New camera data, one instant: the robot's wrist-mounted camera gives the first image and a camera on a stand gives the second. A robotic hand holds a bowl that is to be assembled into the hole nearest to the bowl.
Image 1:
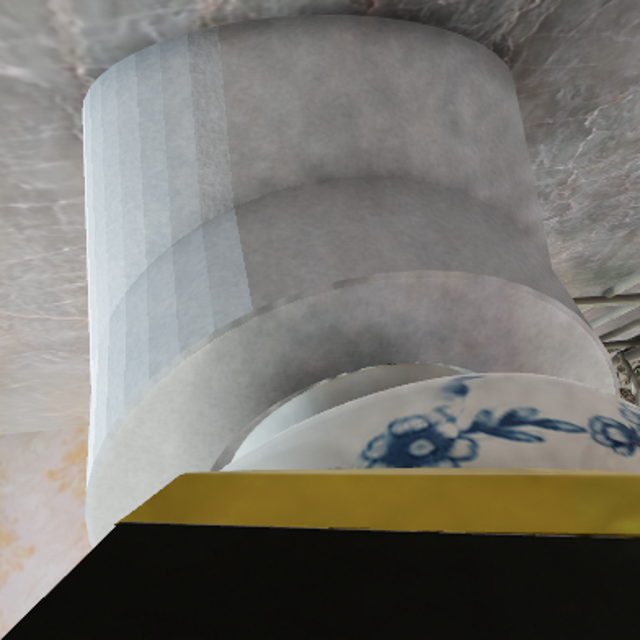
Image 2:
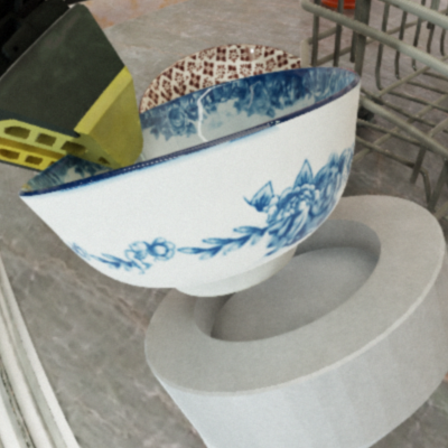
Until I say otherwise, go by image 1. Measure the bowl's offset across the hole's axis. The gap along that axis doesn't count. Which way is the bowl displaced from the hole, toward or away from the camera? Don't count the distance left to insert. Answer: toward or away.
toward
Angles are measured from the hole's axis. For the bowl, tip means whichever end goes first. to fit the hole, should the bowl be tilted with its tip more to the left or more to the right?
right
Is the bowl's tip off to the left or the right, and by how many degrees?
The left, 2°
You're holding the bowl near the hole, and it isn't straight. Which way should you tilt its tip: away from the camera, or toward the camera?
away
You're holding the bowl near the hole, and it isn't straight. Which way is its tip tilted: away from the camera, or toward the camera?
toward
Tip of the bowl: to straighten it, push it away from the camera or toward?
Away
